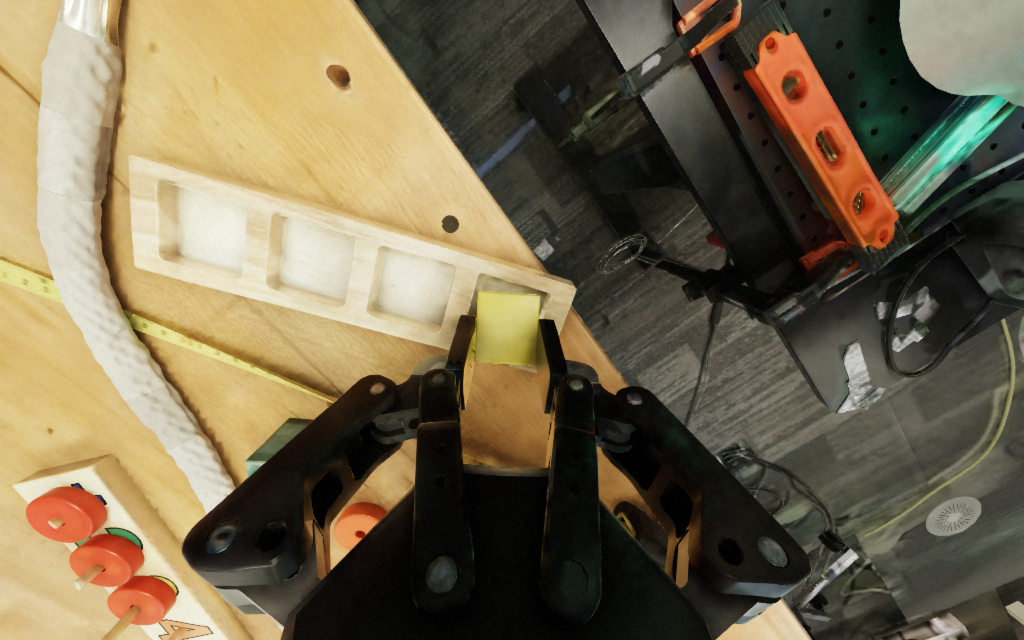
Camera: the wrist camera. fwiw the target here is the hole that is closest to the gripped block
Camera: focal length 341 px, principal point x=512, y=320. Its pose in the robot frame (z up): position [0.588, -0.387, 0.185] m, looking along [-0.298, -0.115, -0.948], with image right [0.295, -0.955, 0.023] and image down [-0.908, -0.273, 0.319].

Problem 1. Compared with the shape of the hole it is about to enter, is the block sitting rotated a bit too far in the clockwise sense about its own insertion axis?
No
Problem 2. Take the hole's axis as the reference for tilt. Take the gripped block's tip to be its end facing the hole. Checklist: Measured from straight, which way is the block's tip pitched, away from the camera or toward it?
The tip is pitched 14° away from the camera.
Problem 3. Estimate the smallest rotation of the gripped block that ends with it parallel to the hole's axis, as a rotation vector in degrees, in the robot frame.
[3, -14, 0]
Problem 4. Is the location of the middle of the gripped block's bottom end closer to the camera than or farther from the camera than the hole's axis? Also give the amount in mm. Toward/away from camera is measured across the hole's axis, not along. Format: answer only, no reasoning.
0.2 mm closer
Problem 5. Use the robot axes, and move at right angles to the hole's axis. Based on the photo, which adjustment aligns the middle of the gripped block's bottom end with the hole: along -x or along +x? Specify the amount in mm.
0.3 mm -x
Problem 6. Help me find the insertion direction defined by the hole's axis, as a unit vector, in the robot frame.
[0.00, 0.00, -1.00]
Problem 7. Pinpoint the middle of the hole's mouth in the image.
x=504, y=317
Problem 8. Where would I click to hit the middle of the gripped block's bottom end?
x=506, y=325
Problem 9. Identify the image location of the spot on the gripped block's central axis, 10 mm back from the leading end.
x=506, y=327
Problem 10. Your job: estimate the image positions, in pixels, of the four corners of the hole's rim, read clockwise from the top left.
x=478, y=271, x=551, y=293, x=528, y=358, x=459, y=339
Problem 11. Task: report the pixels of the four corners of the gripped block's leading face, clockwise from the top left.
x=479, y=290, x=536, y=294, x=532, y=358, x=475, y=355
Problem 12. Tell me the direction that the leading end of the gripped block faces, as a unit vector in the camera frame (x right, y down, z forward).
[-0.05, -0.08, 1.00]
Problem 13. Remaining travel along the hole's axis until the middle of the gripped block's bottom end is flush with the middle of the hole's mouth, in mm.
13.2 mm
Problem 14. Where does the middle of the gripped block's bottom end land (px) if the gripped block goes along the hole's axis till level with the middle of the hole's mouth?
x=505, y=316
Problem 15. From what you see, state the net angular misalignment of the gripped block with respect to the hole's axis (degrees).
14
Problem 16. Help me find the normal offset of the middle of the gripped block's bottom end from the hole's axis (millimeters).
0.6
